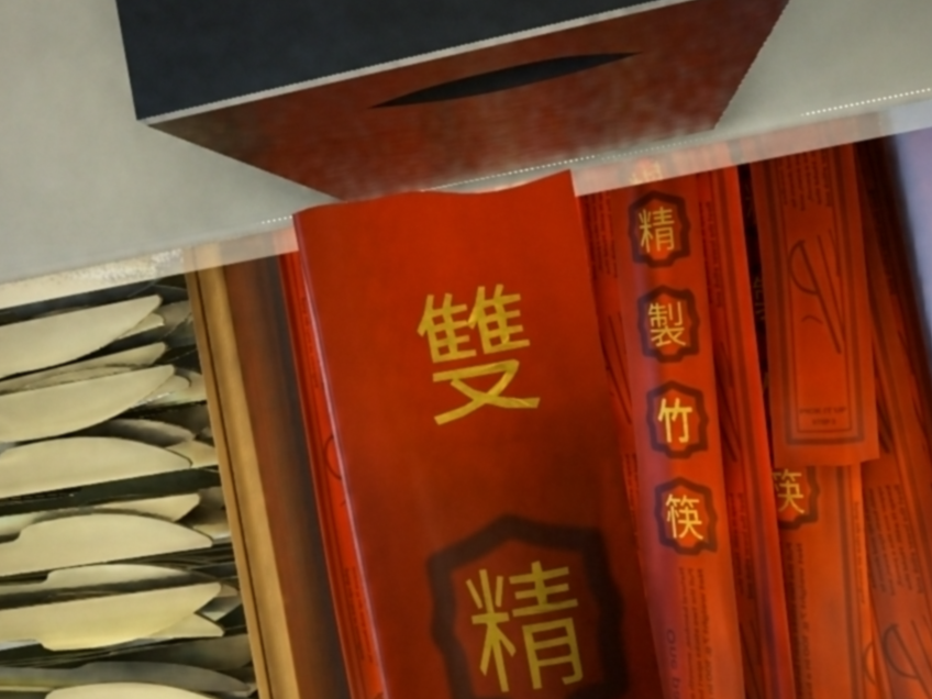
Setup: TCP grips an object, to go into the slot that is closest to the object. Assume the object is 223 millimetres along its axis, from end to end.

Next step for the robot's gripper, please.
Tilt the object's back end 4.3° toward the camera, pivoting on its leading end. Shift the object 9 mm right and 10 mm away from the camera. Then push it straight in.

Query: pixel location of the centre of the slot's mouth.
x=503, y=79

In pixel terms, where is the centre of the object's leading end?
x=427, y=185

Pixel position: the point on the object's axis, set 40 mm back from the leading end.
x=502, y=593

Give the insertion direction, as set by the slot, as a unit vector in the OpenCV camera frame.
[-0.18, -0.98, 0.03]

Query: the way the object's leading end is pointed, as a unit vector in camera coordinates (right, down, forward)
[-0.18, -0.98, -0.05]

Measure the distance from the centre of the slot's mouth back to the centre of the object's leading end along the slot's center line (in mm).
11 mm

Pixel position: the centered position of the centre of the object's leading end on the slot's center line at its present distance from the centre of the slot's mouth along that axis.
x=522, y=183

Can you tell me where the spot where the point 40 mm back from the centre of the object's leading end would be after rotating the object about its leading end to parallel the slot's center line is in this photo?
x=504, y=604

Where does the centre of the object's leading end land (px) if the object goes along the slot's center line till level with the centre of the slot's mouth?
x=406, y=70
